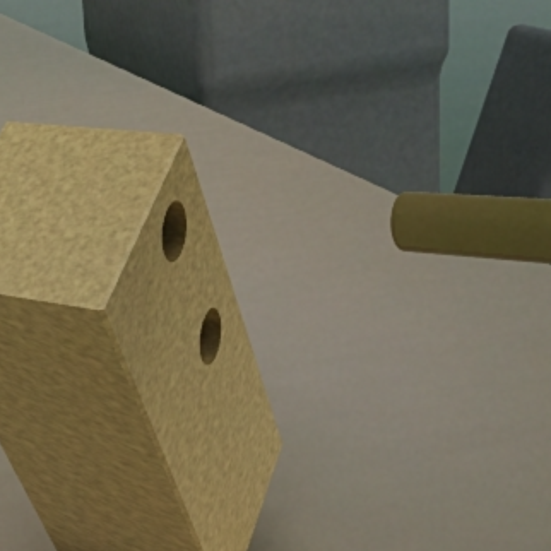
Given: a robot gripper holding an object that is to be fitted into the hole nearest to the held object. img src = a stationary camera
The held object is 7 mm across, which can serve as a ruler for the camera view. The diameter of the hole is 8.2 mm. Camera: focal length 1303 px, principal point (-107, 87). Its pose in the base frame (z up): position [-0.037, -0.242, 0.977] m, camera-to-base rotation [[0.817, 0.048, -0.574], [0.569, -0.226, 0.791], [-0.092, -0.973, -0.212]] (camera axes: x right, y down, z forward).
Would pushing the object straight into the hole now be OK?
No. Tilt the object's rear end 11° to the far side, pivoting on its leading end. Shift the object 4.3 mm toward the bottom of the picture and 4.4 mm to the far side. Then push it straight in.

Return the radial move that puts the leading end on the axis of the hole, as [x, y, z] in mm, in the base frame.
[0.0, 2.6, -5.6]

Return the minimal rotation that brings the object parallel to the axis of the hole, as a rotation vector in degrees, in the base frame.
[0, 5, 9]

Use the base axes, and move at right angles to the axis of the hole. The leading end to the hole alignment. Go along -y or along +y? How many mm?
2.6 mm +y

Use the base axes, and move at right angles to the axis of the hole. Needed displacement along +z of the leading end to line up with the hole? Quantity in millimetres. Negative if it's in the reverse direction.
-5.6

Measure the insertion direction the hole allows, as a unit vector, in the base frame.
[-1.00, 0.00, 0.00]

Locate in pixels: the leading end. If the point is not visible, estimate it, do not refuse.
(402, 221)

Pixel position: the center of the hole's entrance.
(174, 231)

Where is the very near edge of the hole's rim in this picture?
(162, 230)

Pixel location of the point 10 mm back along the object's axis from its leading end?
(490, 227)

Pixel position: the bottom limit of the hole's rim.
(171, 262)

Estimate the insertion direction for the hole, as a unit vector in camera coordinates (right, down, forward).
[-0.82, -0.05, 0.57]

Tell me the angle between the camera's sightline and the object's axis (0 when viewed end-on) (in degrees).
66

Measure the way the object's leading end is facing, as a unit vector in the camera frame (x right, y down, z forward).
[-0.70, 0.01, 0.71]

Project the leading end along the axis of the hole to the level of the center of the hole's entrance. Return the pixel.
(164, 196)

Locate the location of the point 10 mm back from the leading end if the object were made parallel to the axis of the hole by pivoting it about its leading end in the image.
(495, 230)
